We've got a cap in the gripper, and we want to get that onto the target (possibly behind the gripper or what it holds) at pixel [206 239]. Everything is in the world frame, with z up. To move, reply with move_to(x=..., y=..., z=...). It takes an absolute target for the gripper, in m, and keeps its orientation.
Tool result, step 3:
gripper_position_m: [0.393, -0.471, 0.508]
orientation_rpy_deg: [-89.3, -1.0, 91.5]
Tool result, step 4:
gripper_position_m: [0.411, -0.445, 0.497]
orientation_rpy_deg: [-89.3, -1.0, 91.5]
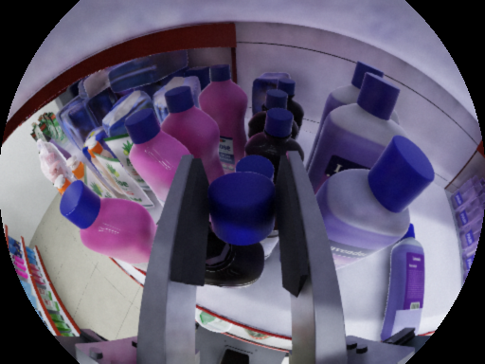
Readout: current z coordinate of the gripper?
0.497 m
